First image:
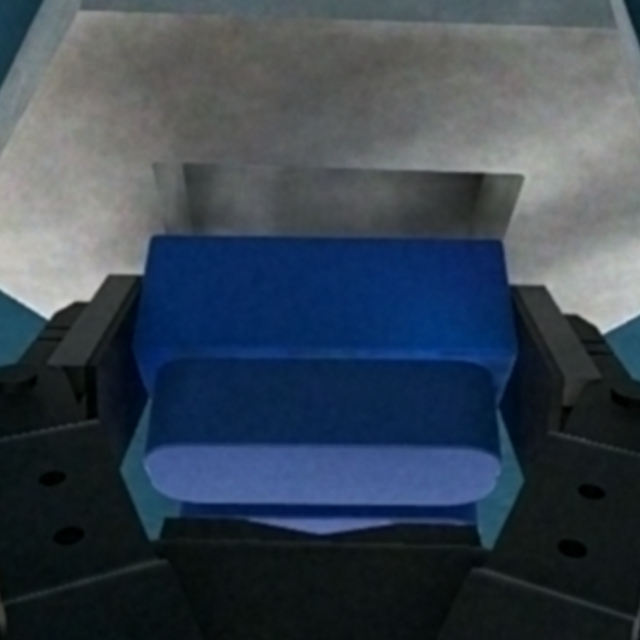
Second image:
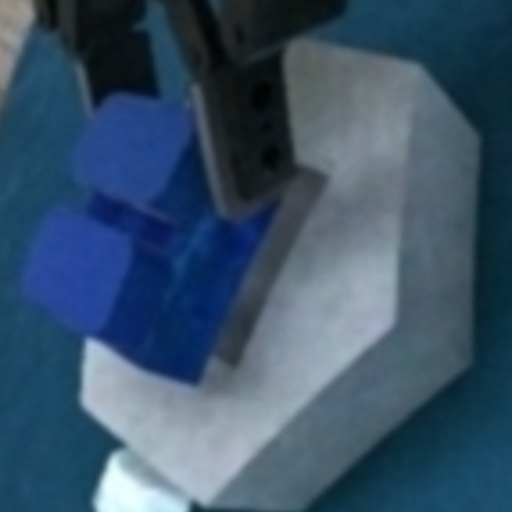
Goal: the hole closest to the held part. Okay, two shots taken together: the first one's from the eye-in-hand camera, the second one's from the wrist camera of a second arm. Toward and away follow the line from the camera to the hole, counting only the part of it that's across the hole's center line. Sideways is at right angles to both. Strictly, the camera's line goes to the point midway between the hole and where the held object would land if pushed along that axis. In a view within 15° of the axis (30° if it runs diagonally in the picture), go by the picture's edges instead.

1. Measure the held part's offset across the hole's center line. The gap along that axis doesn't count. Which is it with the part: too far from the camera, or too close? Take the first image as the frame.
Too far from the camera, 6 mm.

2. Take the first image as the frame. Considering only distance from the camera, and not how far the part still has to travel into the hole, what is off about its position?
It is too far from the camera

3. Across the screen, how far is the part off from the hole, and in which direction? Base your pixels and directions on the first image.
1 mm to the left

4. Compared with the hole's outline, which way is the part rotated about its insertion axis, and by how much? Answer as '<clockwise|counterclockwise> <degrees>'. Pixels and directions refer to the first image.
counterclockwise 2

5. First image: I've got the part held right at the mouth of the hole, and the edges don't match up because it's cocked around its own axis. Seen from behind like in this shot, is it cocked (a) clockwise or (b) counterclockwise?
b
